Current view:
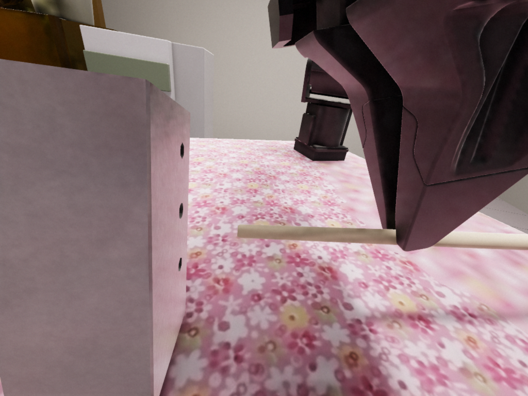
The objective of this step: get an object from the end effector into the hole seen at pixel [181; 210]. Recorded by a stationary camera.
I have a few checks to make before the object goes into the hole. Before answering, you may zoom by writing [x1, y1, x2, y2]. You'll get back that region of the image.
[150, 130, 350, 330]
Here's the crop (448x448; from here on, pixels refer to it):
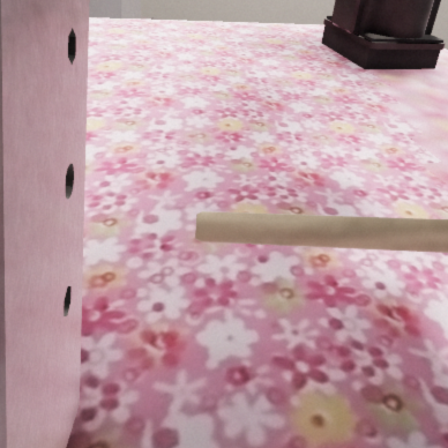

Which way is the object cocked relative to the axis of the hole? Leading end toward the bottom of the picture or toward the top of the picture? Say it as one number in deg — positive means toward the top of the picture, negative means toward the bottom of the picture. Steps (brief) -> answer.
Leading end at (196, 226)
30 mm back along its center line: (385, 233)
If it were straight, that would be at (384, 235)
The difference has a component of 1.6 px toward the top of the picture
At about 6.35 px/mm, that's 1.6 / 6.35 = 0.3 mm
Its rear end leans asin(0.3 / 30) = 1° that way, so its leading end points toward the bottom of the picture
So: -1

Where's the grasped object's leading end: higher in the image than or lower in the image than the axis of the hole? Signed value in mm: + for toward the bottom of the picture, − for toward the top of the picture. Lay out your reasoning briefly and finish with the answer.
Leading end at (196, 226), hole at (69, 181)
Gap along the axis ≈ 19.8 mm
Pushed straight in, it lands at (58, 219)
Its miss has a component of 39.2 px toward the bottom of the picture
Scale that way ≈ 6.71 px/mm
Offset = 39.2 / 6.71 = 5.8 mm
So: 5.8

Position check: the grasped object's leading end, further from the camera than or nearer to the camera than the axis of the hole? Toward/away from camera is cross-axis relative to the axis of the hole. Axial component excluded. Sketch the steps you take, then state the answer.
Leading end at (196, 226), hole at (69, 181)
Gap along the axis ≈ 19.8 mm
Pushed straight in, it lands at (58, 219)
Its miss has a component of 7.1 px nearer to the camera
Scale that way ≈ 1.56 px/mm
Offset = 7.1 / 1.56 = 4.6 mm
So: Nearer
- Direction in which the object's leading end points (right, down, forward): [-0.99, -0.06, -0.13]
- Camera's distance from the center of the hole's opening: 8.1 cm
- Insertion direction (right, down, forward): [-0.99, -0.07, -0.15]
